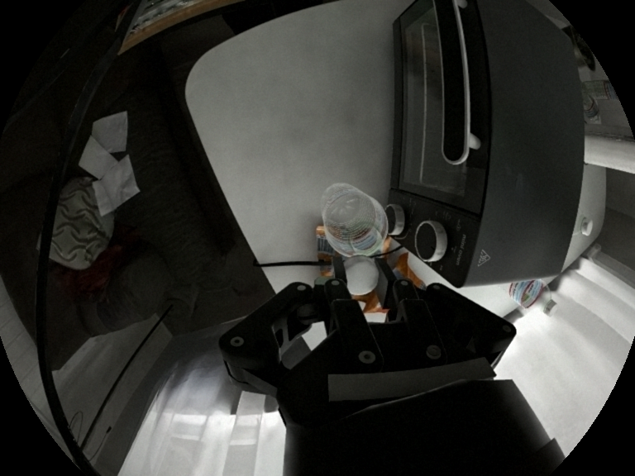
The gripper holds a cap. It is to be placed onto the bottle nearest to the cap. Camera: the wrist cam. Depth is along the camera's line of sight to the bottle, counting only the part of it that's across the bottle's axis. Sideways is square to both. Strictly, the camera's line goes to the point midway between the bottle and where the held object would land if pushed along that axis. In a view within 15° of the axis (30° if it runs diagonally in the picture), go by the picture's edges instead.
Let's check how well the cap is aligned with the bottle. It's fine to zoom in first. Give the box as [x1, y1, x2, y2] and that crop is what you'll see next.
[290, 190, 400, 300]
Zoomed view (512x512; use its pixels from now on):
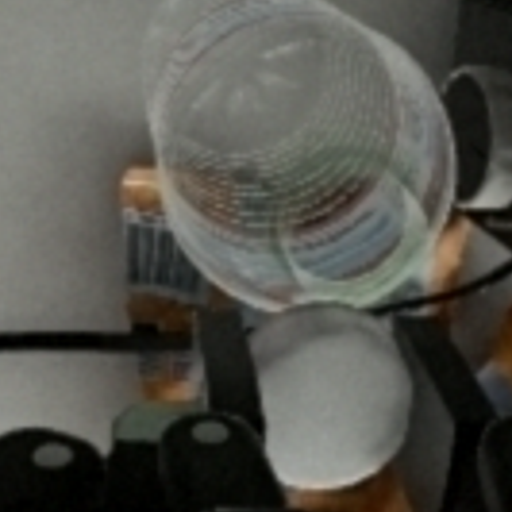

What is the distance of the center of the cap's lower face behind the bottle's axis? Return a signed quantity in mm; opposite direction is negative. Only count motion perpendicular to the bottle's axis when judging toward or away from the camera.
9.2

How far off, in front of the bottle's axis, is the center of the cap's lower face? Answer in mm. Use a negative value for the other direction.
-9.2

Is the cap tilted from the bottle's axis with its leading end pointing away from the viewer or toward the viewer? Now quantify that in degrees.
0°

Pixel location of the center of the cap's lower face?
(316, 381)

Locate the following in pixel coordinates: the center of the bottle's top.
(346, 224)

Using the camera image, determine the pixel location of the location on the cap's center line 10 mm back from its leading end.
(326, 412)

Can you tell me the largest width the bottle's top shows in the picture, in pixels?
159

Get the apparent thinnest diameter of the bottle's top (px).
145

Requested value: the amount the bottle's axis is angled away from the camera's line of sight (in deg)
23

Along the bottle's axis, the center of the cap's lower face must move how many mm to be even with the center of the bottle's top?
28.6 mm

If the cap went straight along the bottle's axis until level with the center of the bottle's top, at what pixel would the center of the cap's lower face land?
(287, 307)

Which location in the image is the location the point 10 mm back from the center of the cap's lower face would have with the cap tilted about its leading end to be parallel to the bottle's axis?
(328, 412)
